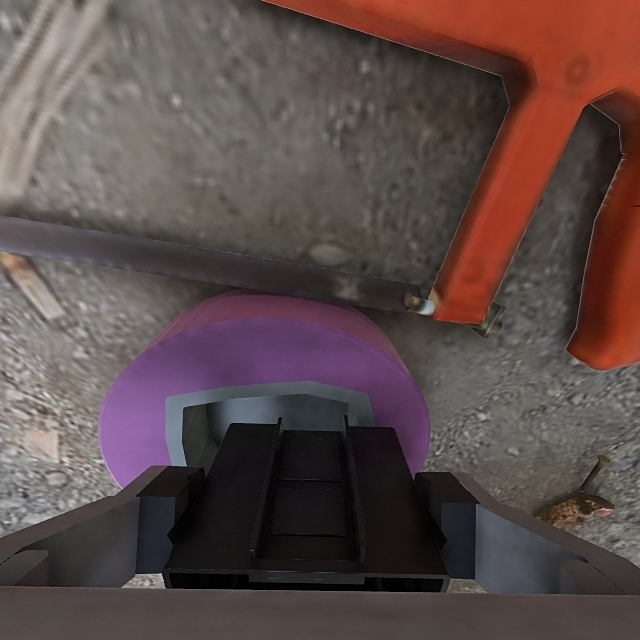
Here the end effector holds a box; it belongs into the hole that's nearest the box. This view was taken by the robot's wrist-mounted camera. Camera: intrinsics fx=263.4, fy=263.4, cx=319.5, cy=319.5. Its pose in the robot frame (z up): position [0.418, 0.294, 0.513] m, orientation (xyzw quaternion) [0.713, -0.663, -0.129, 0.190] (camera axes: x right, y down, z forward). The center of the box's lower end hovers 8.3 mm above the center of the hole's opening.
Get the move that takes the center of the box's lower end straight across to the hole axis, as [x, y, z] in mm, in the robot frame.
[4.7, 16.2, 0.0]

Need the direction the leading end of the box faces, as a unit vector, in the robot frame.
[-0.12, -0.08, -0.99]

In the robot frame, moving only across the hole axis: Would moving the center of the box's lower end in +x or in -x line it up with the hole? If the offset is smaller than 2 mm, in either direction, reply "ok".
+x

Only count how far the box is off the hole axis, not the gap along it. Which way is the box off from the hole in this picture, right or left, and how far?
Right, 16.1 mm

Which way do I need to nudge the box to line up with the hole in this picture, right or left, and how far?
Left, 16.1 mm

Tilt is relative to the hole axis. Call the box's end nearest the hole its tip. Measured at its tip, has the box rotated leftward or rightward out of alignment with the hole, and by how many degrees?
Rightward, 4°

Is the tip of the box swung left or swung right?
It's swung right.

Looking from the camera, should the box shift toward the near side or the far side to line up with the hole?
Near side

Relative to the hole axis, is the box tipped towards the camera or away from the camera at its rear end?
towards

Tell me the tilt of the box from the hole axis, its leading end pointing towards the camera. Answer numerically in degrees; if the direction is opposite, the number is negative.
-7
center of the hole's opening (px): (273, 461)
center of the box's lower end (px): (310, 486)
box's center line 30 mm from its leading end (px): (307, 574)
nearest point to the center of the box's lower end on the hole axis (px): (272, 480)
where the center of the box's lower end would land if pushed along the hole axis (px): (310, 467)
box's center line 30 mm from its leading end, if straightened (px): (314, 580)
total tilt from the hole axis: 8 degrees
